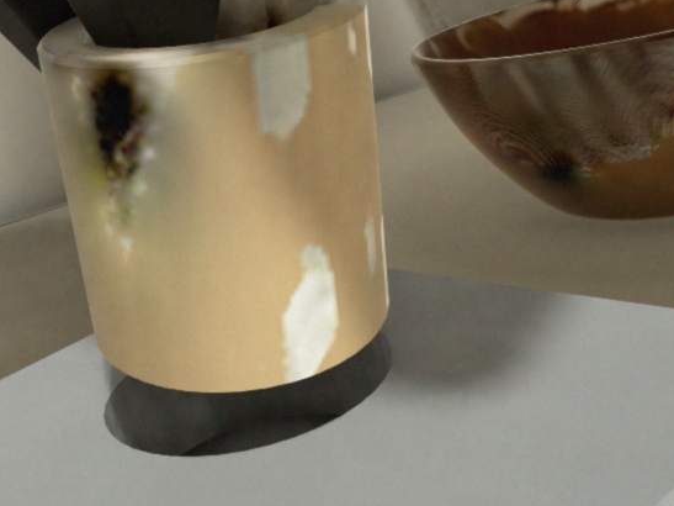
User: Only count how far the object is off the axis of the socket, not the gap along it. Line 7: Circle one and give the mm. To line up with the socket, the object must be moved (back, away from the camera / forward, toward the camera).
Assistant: Back, away from the camera, 2 mm
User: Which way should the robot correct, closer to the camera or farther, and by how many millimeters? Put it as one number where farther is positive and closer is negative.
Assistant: +2 mm
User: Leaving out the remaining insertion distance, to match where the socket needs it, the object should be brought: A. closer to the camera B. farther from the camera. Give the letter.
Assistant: B
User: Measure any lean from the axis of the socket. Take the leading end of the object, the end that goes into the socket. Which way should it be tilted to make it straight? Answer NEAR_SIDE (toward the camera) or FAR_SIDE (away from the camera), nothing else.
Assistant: NEAR_SIDE
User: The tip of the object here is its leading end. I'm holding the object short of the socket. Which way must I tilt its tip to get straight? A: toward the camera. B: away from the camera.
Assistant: A
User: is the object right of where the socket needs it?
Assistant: yes
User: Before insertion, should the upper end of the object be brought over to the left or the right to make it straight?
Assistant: left
